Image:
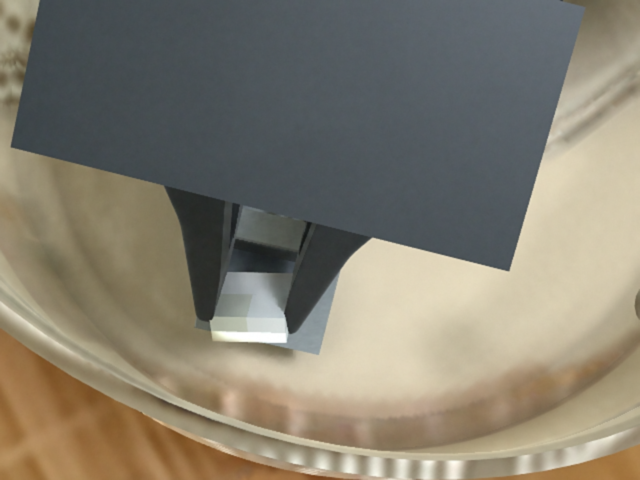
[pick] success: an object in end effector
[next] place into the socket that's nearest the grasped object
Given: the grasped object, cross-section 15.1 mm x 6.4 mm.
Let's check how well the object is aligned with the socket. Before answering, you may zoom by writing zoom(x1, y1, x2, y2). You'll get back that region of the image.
zoom(150, 130, 410, 390)
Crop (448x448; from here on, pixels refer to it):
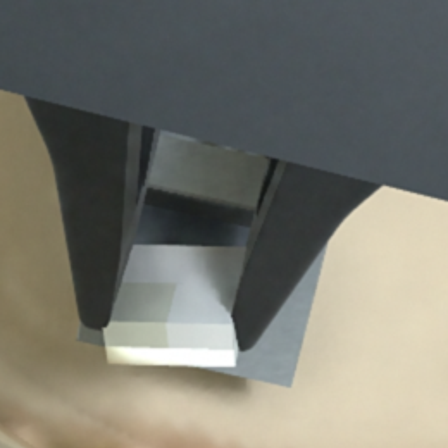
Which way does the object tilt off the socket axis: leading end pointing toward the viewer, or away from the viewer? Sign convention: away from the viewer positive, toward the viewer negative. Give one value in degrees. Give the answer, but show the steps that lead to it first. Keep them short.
If it were straight, the object would be seen about 40° from end-on
It's seen about 38° from end-on
Its back end leans 40 - 38 = 2° toward the viewer, so its leading end points away from the viewer
Answer: 2
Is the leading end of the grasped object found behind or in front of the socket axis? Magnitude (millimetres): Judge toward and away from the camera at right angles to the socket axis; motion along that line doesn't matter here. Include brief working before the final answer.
Leading end at (189, 266), socket at (206, 231)
Gap along the axis ≈ 17.5 mm
Pushed straight in, it lands at (210, 182)
Its miss has a component of 48.9 px toward the viewer
Scale that way ≈ 6.0 px/mm
Offset = 48.9 / 6.0 = 8.2 mm
Answer: 8.2 mm in front
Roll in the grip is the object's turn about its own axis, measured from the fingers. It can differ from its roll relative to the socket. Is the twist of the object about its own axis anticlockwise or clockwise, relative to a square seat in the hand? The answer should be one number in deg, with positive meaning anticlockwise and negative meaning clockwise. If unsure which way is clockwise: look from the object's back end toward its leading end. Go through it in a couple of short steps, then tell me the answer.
Across its leading end, its midline runs from (128, 265) to (250, 268)
Square in the fingers, that would run from (128, 252) to (248, 281)
So it's rolled about 16° anticlockwise
Answer: 16
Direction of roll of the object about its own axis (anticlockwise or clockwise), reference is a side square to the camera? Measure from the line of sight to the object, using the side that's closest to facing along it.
anticlockwise
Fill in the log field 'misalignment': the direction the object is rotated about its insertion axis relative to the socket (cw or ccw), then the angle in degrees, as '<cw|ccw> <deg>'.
ccw 14
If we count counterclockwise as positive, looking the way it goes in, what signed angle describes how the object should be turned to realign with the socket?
-14°
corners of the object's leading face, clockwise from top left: (125, 244), (248, 246), (251, 289), (130, 286)
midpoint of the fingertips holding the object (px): (173, 308)
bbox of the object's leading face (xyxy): [125, 244, 251, 289]
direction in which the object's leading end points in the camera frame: [0.11, -0.56, 0.82]
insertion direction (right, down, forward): [0.12, -0.60, 0.79]
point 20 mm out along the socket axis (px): (181, 330)
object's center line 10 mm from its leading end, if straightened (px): (175, 320)
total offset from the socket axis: 8.2 mm
